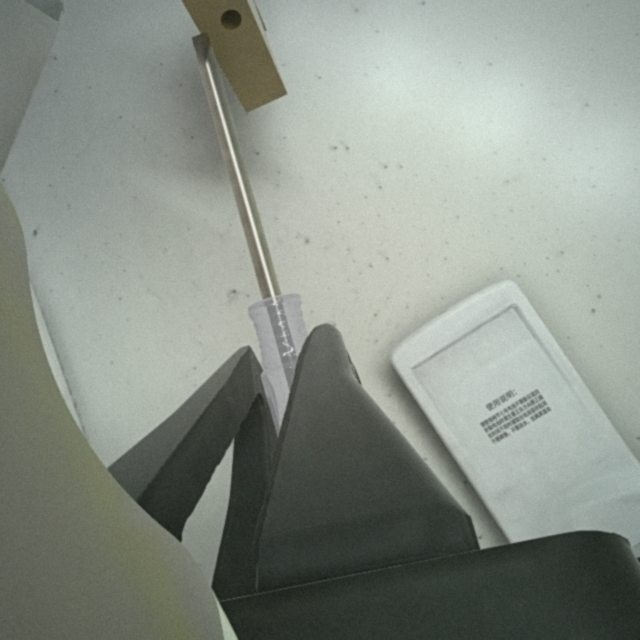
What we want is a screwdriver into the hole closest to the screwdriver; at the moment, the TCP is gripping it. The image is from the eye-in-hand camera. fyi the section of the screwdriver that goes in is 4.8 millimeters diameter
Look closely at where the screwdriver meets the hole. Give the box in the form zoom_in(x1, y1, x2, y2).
zoom_in(90, 0, 310, 220)
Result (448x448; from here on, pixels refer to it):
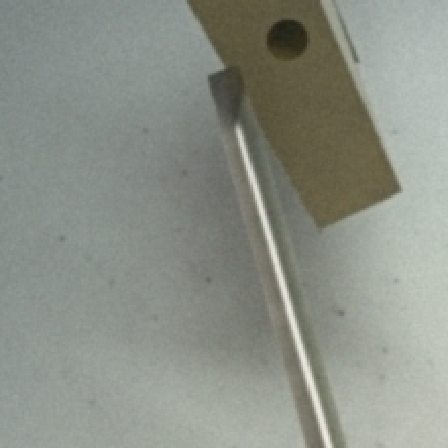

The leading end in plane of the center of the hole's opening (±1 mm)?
no

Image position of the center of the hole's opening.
[287, 40]

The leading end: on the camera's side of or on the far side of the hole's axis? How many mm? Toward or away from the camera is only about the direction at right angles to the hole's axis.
camera's side, 3.2 mm

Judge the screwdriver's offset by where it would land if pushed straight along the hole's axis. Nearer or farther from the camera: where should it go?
farther

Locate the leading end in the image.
[223, 71]

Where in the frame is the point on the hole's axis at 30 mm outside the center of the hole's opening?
[345, 210]

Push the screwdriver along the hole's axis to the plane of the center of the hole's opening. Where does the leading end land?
[213, 38]

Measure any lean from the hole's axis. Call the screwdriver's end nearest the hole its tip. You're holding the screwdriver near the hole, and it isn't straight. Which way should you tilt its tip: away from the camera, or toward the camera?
away

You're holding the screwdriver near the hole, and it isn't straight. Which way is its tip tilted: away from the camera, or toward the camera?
toward

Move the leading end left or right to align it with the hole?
right

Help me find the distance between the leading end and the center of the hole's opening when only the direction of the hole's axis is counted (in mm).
6.1 mm

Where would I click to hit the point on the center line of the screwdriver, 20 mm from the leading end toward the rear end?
[263, 218]

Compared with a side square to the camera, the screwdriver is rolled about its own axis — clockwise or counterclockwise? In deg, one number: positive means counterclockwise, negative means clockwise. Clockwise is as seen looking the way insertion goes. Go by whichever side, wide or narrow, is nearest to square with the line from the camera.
14

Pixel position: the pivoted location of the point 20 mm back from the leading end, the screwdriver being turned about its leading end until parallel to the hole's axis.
[258, 188]

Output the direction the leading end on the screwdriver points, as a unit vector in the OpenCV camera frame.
[-0.27, -0.96, 0.08]

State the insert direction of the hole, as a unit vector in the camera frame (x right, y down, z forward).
[-0.29, -0.89, 0.34]

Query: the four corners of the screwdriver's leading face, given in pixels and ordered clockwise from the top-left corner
[205, 74], [236, 61], [240, 68], [210, 80]

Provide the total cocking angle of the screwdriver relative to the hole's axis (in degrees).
15°
